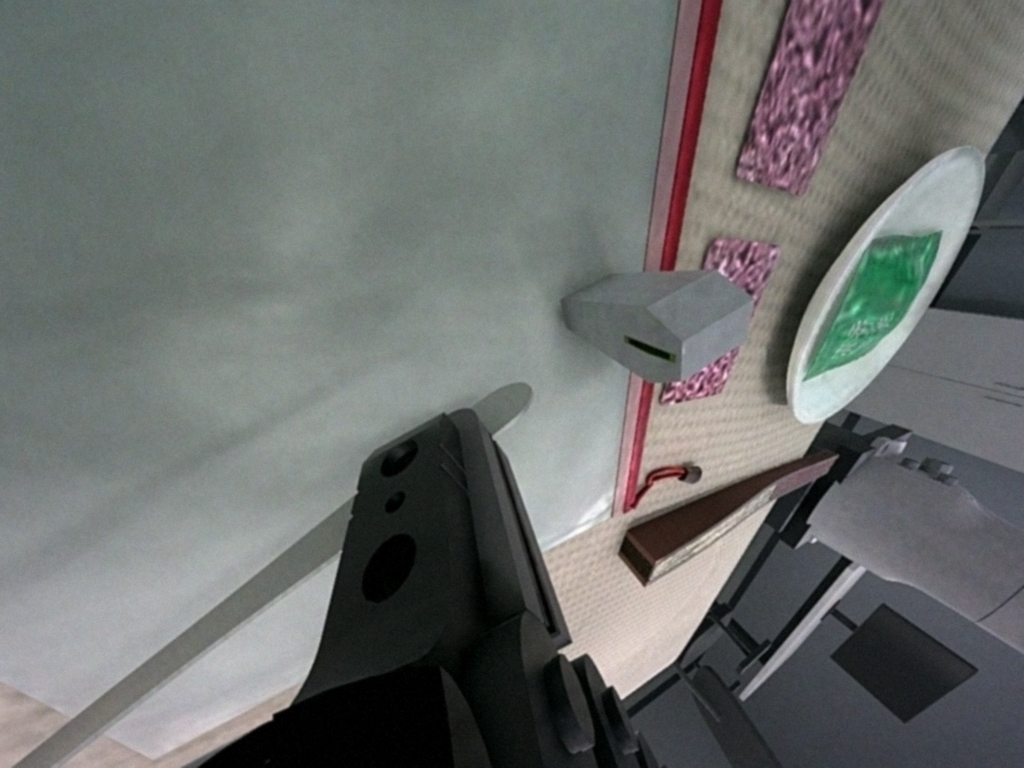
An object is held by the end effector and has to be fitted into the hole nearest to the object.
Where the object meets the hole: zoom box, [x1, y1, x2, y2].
[390, 170, 700, 480]
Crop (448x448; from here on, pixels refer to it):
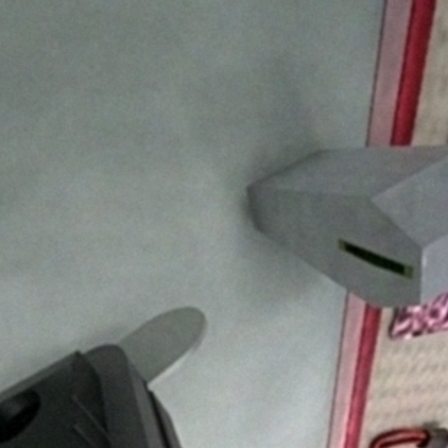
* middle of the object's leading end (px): (202, 313)
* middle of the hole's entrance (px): (372, 258)
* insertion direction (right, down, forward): [0.86, -0.47, 0.21]
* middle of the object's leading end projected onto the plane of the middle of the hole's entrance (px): (370, 218)
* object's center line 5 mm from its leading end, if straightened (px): (175, 328)
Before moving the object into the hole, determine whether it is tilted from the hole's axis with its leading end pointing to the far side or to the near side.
near side
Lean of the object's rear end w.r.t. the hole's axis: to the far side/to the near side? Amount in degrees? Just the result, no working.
3 deg to the far side
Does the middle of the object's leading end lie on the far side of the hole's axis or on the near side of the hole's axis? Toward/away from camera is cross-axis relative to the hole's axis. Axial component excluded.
near side
